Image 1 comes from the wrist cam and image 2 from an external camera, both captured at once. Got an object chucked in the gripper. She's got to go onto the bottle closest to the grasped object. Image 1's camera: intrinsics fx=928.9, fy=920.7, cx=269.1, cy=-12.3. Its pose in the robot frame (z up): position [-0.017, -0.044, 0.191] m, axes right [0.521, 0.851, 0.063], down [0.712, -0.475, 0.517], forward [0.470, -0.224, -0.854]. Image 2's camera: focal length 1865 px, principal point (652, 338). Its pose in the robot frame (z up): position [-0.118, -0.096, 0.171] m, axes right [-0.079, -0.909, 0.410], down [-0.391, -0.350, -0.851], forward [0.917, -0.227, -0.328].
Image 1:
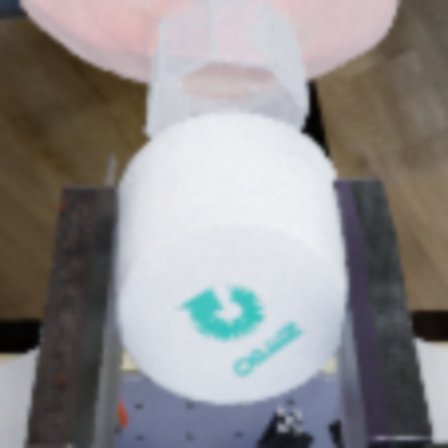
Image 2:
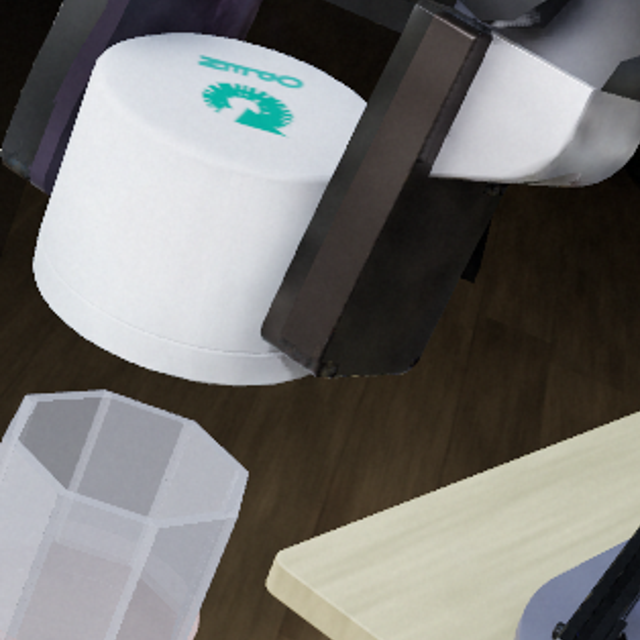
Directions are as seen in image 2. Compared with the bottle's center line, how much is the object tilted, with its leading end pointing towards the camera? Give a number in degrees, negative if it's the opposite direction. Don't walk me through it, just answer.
-7
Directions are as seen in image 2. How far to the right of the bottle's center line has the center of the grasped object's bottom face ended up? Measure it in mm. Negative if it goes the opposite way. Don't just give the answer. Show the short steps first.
Leading end at (194, 295), bottle at (130, 455)
Gap along the axis ≈ 20.4 mm
Pushed straight on, it lands at (132, 456)
Its miss has a component of 2.6 px to the right
Scale that way ≈ 9.49 px/mm
Offset = 2.6 / 9.49 = 0.3 mm
Final answer: +0.3
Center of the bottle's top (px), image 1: (227, 119)
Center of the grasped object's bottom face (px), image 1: (229, 207)
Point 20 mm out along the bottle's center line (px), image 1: (231, 205)
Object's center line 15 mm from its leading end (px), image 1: (231, 274)
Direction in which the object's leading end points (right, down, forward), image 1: [-0.06, -0.38, 0.92]
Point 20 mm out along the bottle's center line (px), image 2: (190, 296)
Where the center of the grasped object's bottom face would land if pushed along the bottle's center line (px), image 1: (226, 119)
